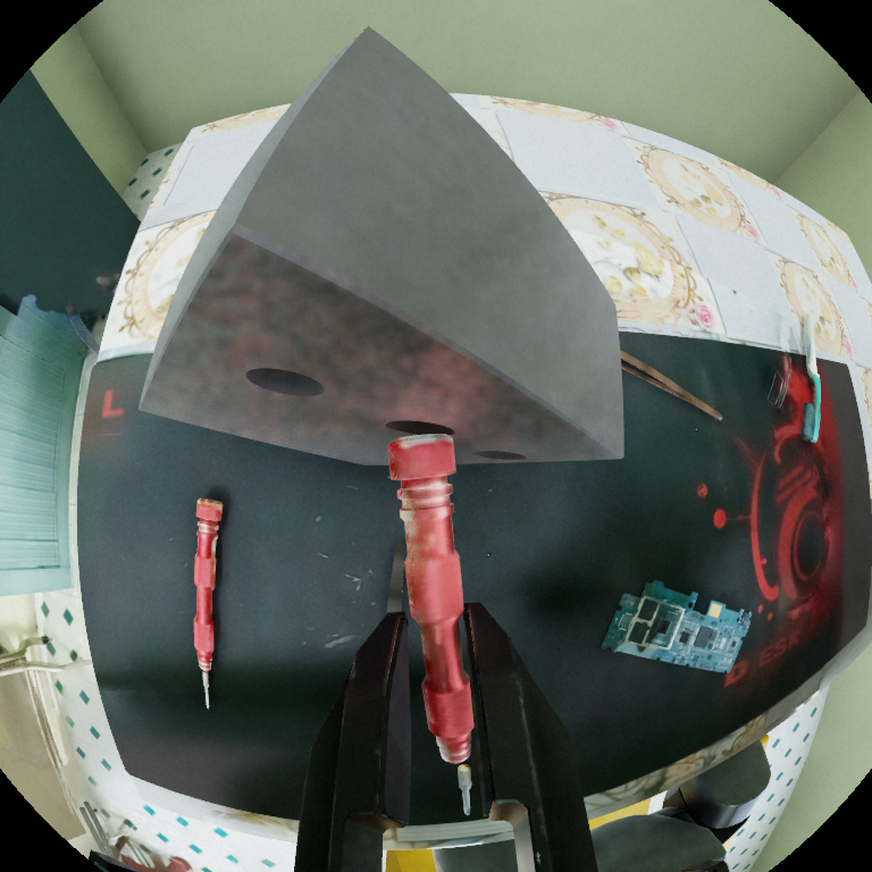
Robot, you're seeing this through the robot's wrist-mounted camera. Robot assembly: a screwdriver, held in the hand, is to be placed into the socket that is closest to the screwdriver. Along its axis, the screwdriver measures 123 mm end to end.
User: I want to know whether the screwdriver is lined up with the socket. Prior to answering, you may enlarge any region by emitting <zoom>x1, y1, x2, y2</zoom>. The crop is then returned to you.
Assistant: <zoom>250, 330, 570, 650</zoom>
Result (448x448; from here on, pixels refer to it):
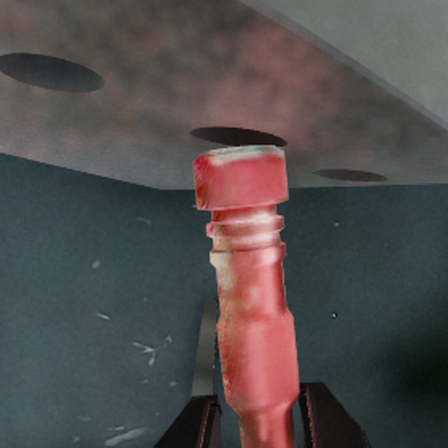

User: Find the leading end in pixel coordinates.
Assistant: [238, 149]

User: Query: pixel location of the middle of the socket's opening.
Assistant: [238, 138]

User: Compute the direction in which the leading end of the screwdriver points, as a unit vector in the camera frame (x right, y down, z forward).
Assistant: [-0.10, -0.99, 0.09]

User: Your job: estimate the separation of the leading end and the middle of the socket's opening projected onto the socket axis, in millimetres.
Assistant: 2.1 mm

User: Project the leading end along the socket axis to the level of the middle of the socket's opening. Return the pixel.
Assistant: [239, 137]

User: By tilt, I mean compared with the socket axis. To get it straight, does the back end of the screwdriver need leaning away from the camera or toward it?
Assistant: Toward the camera

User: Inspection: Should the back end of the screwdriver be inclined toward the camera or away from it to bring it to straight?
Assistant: The back end should be inclined 6° toward the camera.
